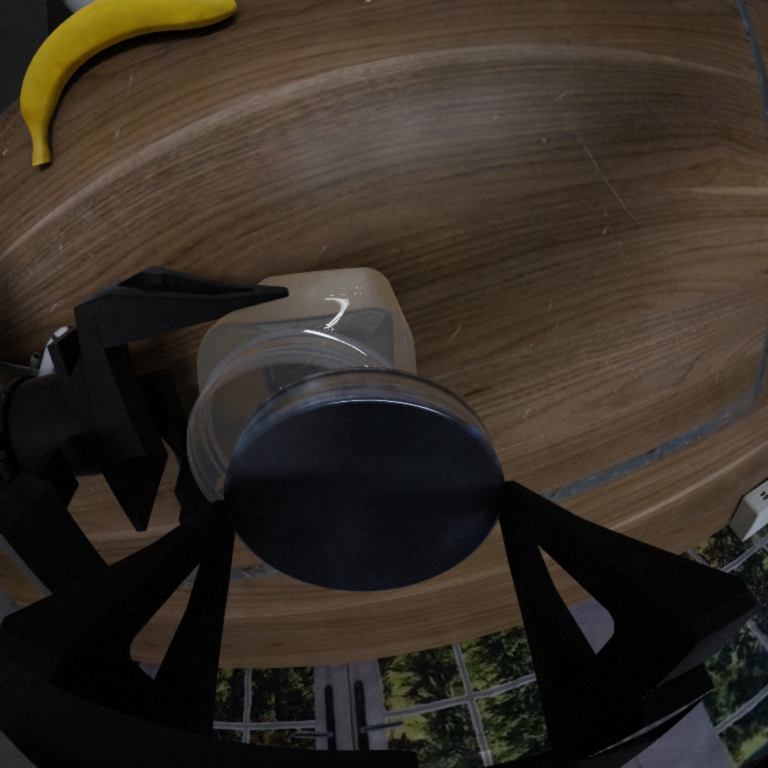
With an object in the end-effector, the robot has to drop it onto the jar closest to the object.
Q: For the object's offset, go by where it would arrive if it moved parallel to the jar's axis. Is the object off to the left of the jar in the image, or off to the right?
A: It's off to the right.
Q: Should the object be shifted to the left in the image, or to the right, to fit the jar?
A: It should be shifted to the left.
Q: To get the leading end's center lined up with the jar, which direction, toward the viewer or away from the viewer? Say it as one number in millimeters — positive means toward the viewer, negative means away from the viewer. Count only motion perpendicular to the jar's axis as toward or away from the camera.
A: 2.8
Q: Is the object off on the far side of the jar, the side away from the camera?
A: Yes
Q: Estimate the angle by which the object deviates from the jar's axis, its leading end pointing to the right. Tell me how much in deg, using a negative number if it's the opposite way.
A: 1
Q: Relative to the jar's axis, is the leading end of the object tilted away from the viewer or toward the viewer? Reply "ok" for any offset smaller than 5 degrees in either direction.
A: ok
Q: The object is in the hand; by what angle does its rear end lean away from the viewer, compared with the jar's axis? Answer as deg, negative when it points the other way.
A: 1
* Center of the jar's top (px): [301, 471]
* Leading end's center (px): [364, 486]
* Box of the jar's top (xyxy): [186, 360, 422, 547]
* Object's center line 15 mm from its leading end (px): [365, 520]
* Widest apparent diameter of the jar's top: 238 px
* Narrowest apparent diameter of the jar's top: 185 px
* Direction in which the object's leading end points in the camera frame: [-0.06, -0.47, 0.88]
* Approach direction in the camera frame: [-0.08, -0.45, 0.89]
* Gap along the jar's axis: 2.0 mm
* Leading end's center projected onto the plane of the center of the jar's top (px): [364, 482]
